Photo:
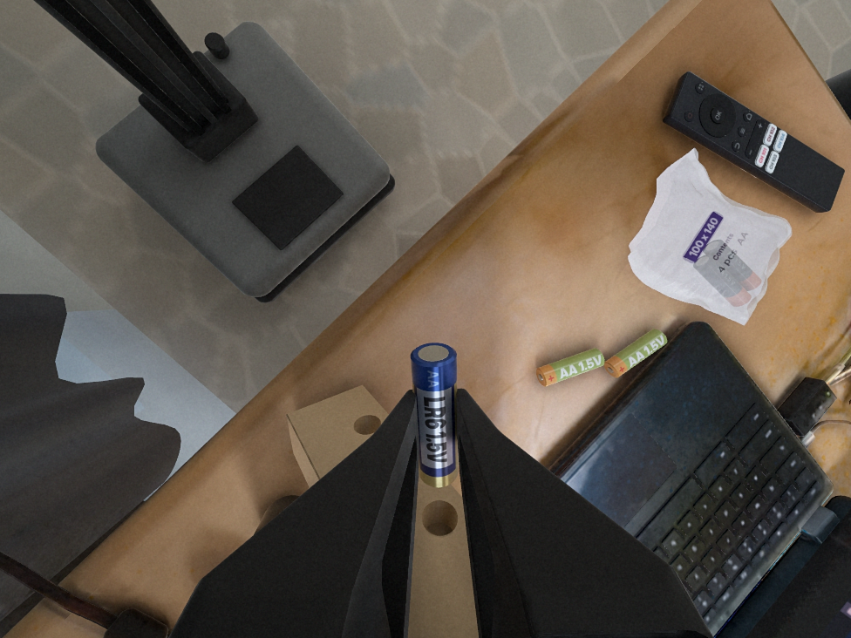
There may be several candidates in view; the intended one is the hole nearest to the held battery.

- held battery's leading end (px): x=438, y=472
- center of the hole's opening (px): x=439, y=517
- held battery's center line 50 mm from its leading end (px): x=433, y=353
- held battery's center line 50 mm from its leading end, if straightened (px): x=444, y=356
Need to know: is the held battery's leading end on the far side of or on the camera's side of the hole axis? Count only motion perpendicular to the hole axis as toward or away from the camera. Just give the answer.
camera's side
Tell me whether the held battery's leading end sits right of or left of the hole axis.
left
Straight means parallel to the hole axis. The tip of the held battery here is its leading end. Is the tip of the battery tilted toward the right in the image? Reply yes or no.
yes
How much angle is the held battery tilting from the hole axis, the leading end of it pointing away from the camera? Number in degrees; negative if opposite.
-1
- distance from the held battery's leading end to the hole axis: 4.9 mm
